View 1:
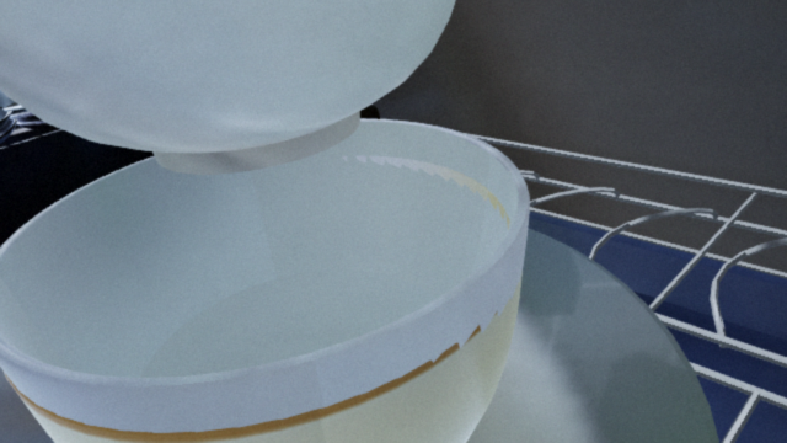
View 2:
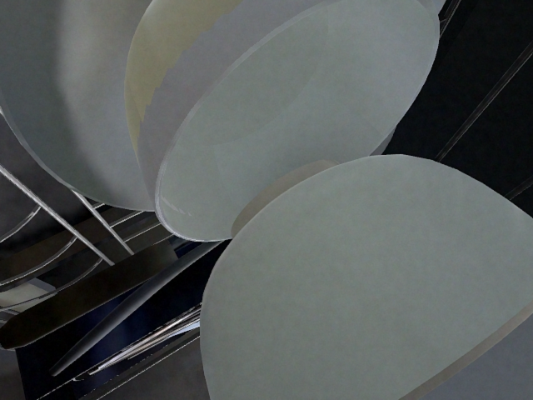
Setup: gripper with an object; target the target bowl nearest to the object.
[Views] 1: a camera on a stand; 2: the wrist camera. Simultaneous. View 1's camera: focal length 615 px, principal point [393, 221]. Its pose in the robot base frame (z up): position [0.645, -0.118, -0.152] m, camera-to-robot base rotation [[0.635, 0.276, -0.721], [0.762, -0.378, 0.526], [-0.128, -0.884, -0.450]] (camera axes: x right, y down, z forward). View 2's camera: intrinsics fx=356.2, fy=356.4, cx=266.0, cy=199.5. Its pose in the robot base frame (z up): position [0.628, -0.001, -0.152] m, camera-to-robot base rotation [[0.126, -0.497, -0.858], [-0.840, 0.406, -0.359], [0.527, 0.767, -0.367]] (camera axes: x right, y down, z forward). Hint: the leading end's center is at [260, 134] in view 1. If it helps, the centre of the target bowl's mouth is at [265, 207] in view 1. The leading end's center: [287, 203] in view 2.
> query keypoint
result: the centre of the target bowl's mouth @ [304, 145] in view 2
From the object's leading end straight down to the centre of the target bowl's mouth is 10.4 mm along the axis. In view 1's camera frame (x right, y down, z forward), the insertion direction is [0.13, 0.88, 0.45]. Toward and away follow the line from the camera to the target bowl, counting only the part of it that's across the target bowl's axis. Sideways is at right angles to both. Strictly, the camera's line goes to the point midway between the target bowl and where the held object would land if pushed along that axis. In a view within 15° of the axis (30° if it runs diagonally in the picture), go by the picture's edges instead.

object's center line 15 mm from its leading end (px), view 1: [246, 72]
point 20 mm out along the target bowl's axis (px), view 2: [337, 187]
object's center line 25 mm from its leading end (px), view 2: [325, 258]
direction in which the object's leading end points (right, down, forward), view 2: [-0.52, -0.77, 0.37]
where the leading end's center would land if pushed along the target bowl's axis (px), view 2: [272, 183]
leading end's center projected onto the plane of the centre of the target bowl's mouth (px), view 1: [269, 173]
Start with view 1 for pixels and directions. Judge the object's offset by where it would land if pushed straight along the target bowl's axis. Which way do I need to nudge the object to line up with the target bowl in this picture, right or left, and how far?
Left, 2.7 mm
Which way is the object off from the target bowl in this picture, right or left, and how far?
Right, 2.7 mm
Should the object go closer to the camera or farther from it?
Closer
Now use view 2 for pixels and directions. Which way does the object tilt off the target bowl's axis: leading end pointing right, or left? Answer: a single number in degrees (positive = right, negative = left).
0
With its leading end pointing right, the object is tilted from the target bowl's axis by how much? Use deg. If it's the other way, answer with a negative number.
0
